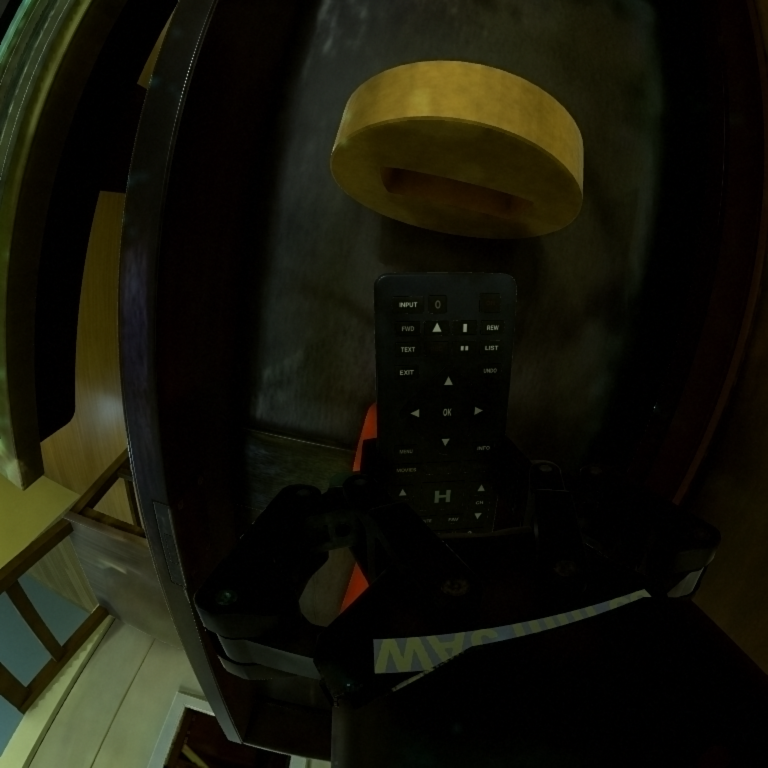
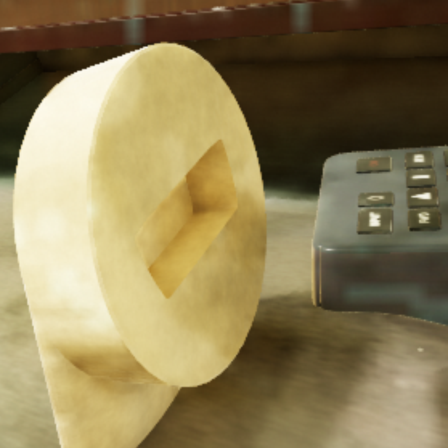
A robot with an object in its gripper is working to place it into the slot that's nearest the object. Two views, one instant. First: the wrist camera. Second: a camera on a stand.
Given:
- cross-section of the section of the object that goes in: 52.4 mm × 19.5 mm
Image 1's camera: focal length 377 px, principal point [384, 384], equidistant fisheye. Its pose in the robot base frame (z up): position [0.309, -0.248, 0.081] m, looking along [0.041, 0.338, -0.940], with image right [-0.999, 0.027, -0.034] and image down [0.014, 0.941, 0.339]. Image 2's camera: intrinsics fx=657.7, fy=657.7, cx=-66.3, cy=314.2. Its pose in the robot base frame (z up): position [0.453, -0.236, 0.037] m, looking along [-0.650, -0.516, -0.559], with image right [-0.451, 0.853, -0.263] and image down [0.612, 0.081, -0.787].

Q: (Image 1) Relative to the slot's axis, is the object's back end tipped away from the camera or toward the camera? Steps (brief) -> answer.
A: If it were straight, the object would be seen about 76° from end-on
It's seen about 89° from end-on
Its back end leans 89 - 76 = 13° away from the camera, so its leading end points toward the camera
=> away
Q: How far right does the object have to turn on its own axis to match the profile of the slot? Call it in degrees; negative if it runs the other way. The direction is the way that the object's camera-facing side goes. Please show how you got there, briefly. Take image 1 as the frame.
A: Across its leading end, its midline runs from [378, 271] to [504, 273]
Matched to the slot, that would run from [378, 271] to [505, 273]
So it's rolled about 2° right
=> -2
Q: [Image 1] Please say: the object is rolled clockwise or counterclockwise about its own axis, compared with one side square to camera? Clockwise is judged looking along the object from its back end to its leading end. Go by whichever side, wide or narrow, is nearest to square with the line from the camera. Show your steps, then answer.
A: Across its leading end, its midline runs from [378, 271] to [504, 273]
Square to the camera, that would run from [379, 271] to [507, 273]
So it's rolled about 10° clockwise
=> clockwise
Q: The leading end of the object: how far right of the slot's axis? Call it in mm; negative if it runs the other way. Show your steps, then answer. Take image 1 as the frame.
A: Leading end at [443, 271], slot at [454, 193]
Gap along the axis ≈ 28.6 mm
Pushed straight in, it lands at [455, 203]
Its miss has a component of 2.4 px right
Scale that way ≈ 2.65 px/mm
Offset = 2.4 / 2.65 = 0.9 mm
=> 0.9
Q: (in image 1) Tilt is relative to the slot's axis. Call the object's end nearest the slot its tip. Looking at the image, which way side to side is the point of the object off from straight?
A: Left
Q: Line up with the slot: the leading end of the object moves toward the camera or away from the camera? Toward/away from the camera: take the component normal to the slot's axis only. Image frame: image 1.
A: toward
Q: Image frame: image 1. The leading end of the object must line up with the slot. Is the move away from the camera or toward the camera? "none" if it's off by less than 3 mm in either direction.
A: toward
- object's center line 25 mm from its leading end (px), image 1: [443, 337]
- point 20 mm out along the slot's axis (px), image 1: [446, 242]
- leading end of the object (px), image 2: [317, 229]
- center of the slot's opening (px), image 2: [193, 217]
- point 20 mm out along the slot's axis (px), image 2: [268, 207]
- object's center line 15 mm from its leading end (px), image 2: [391, 227]
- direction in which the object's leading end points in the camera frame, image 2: [-0.83, -0.04, 0.56]
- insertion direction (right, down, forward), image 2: [-0.64, 0.01, 0.77]
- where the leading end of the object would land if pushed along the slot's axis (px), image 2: [205, 241]
